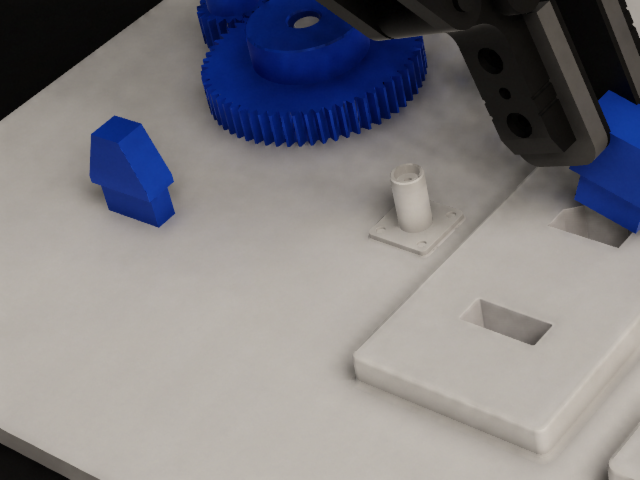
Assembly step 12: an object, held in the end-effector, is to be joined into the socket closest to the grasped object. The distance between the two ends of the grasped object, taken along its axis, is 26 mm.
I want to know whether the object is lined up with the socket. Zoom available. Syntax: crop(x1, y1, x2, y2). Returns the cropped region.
crop(440, 70, 640, 270)
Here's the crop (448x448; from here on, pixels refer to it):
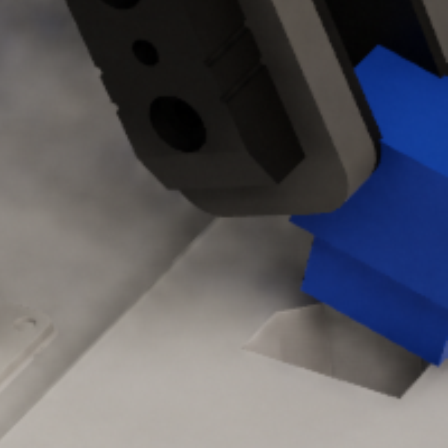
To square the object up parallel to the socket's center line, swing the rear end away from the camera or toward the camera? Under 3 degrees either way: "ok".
Away
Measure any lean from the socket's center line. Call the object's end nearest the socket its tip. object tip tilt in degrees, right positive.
-14
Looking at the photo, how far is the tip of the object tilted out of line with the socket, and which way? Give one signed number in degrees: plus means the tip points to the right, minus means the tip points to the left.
-14°
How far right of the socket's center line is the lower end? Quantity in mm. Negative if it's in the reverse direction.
4.7
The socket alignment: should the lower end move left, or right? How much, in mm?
Left, 4.7 mm
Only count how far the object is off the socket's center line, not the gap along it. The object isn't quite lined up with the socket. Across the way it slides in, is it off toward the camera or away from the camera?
away
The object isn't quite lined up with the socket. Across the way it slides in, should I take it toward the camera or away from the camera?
toward
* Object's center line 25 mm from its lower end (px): (437, 132)
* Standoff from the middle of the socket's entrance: 2.9 mm
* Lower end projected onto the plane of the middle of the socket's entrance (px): (390, 327)
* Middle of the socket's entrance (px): (345, 344)
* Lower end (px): (388, 306)
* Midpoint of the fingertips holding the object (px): (310, 82)
